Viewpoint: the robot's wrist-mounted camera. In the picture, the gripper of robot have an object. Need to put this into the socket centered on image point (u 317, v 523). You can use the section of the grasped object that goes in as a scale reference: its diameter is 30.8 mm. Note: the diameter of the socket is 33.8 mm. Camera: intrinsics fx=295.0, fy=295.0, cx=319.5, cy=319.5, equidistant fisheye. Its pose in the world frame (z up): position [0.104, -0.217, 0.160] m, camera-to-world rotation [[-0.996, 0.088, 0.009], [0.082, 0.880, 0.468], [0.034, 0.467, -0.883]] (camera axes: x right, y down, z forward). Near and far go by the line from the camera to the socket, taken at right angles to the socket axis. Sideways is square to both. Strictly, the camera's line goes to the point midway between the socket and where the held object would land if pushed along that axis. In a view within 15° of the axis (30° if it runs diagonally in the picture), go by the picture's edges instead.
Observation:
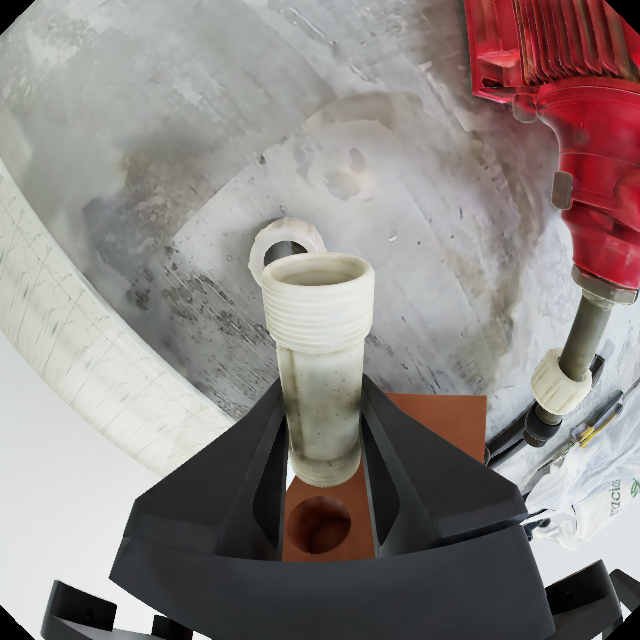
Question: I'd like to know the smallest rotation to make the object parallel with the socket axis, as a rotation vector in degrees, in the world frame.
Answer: [1, 0, 16]
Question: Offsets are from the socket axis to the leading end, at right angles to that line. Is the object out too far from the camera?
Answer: Yes
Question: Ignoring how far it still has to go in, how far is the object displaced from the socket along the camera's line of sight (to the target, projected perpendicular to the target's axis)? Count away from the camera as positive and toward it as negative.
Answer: +8.0 mm
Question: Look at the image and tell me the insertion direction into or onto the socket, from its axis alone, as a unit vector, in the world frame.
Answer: [-0.22, 0.98, 0.00]
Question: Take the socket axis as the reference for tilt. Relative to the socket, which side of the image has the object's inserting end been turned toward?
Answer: Left
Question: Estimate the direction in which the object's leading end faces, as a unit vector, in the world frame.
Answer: [0.05, 1.00, -0.02]
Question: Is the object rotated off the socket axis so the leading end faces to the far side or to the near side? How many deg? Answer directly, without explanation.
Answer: far side, 8°
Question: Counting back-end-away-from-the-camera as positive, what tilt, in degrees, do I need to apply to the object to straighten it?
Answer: 8 degrees
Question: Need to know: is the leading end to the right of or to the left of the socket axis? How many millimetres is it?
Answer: right, 20.7 mm
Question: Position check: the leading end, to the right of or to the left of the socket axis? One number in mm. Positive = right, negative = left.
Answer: 20.7
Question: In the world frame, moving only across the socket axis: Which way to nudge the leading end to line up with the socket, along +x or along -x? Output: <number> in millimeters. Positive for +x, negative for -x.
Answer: 14.3
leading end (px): (325, 459)
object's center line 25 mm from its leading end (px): (323, 423)
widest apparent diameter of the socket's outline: 66 px
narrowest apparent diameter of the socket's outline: 56 px
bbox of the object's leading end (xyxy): [290, 433, 359, 488]
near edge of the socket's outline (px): (334, 548)
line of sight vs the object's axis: 34°
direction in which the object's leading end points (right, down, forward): [0.03, 0.87, 0.49]
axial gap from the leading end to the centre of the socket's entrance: 33.4 mm
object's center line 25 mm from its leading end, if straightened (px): (306, 425)
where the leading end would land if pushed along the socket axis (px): (343, 491)
